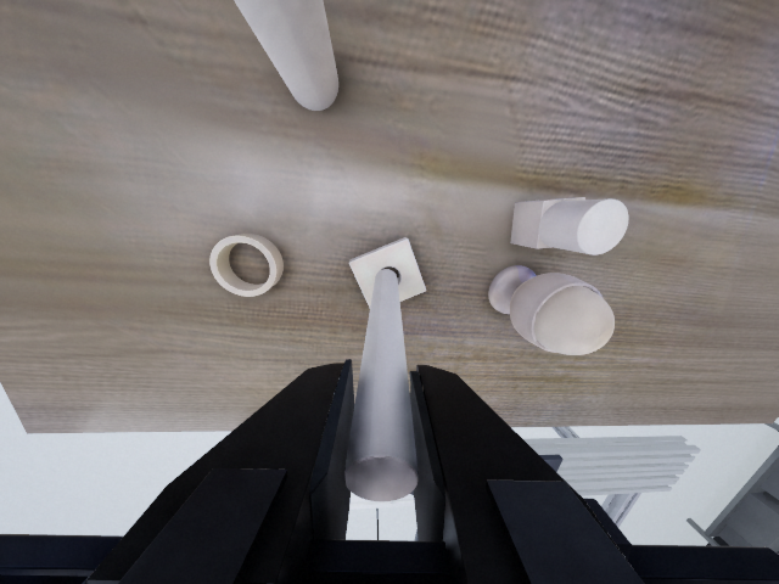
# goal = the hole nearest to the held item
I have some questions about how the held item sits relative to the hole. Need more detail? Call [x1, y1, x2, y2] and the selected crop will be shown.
[340, 220, 470, 350]
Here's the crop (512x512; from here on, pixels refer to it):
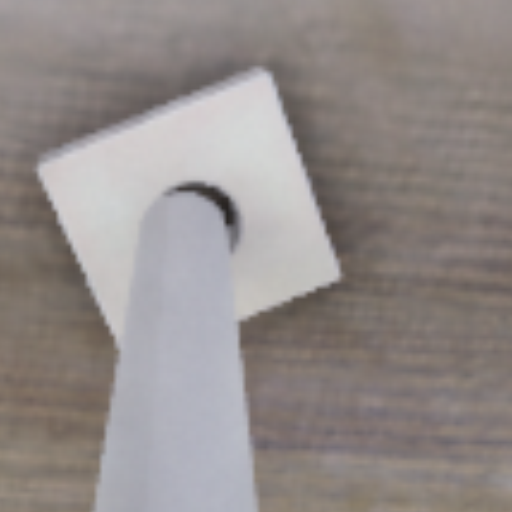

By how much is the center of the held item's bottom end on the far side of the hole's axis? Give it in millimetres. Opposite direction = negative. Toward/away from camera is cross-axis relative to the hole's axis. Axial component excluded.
-5.0

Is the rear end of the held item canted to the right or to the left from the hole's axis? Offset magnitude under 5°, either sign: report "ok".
Left

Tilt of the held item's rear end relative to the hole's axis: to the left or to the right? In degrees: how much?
7.5° left

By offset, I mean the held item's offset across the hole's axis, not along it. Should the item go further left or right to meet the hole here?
right

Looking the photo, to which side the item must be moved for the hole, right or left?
Right

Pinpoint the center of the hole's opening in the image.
[194, 228]

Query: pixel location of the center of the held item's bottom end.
[183, 233]

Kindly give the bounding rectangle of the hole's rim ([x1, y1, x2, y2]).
[149, 182, 240, 271]

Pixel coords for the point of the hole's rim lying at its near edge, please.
[179, 185]

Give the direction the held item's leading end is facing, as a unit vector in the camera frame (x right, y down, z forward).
[0.01, -0.39, 0.92]

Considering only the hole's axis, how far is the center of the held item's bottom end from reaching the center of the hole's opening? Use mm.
Hard to tell from this far: probably 12 to 30 mm. A closer look would help.

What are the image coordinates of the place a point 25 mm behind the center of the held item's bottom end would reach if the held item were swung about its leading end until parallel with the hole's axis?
[199, 282]

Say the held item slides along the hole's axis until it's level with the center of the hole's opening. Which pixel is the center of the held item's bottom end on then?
[174, 208]

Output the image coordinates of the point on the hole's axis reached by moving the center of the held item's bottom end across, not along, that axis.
[205, 255]

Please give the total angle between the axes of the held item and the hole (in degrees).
7.7
